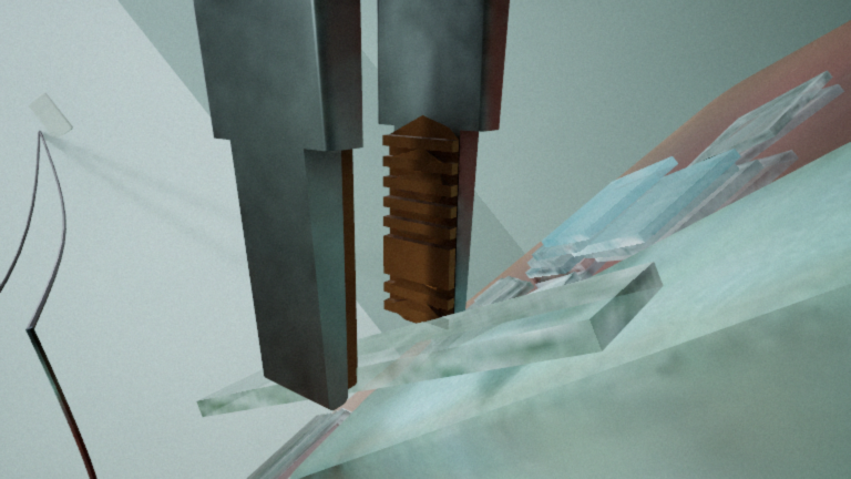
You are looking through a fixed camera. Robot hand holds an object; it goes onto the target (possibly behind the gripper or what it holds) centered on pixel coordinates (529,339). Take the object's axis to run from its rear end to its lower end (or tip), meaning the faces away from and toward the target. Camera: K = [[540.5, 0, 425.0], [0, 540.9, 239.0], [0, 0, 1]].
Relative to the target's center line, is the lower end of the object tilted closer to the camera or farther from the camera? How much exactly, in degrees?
Farther, 1°
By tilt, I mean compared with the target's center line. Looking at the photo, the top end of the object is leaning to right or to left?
right
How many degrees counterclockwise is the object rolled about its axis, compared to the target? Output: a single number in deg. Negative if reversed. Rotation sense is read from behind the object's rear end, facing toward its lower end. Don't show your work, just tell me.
+6
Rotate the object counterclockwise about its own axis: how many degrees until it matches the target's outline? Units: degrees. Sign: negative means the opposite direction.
-6
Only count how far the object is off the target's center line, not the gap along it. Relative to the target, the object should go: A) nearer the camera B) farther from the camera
B
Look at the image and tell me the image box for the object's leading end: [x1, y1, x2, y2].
[202, 286, 663, 417]
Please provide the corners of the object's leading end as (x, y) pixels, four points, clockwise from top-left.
(202, 417), (290, 371), (663, 286), (603, 351)
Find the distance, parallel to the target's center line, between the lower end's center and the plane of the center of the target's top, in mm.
16.1 mm
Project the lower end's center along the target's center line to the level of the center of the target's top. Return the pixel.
(438, 434)
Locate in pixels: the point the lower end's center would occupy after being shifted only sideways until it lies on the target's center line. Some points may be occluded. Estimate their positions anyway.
(481, 278)
